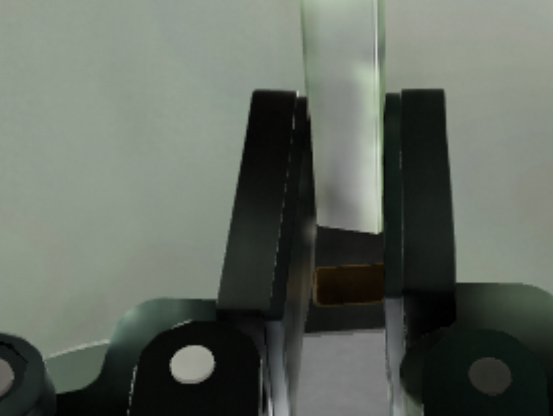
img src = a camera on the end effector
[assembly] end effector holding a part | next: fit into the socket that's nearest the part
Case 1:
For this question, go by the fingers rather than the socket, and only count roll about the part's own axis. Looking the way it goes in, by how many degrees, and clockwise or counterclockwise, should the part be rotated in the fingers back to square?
It should be rotated 11° counterclockwise back to square.
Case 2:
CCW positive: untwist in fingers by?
+11°
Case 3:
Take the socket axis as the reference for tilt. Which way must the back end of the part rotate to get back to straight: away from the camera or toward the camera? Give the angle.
Away from the camera, 2°
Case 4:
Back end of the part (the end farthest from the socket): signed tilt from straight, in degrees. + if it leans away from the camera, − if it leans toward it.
-2°
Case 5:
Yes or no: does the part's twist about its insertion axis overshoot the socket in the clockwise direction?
Yes
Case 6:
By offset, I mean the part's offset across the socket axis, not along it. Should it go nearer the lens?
Yes
